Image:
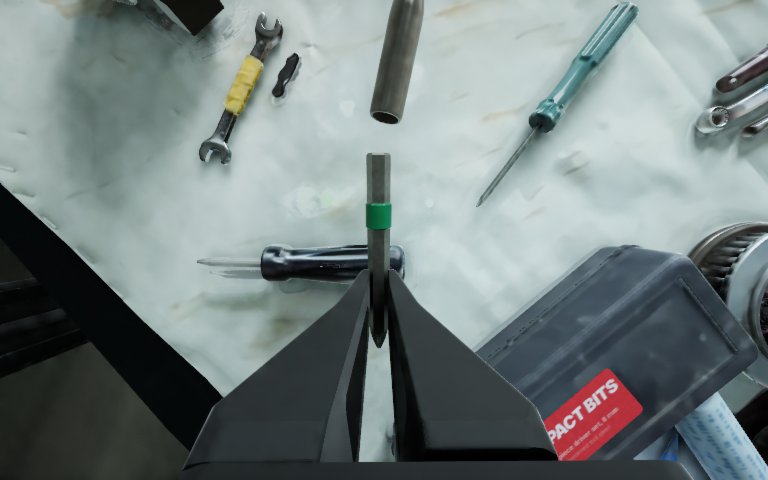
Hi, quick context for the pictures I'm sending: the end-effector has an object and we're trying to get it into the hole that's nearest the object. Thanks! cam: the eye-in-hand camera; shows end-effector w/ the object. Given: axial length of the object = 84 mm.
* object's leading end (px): (378, 153)
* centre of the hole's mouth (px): (385, 118)
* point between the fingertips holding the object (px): (378, 280)
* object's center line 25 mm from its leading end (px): (378, 218)
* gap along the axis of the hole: 13.1 mm
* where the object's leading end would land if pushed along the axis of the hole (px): (385, 118)
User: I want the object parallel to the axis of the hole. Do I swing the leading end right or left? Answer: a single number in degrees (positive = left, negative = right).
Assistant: -12.4
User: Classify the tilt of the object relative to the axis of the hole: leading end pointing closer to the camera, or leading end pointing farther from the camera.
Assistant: closer
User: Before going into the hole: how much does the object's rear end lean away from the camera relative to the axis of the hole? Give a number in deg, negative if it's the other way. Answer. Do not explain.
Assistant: +10.0
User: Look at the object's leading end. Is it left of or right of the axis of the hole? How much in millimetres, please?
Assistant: 0.2 mm right
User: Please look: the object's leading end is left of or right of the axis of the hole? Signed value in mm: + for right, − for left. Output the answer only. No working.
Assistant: +0.2
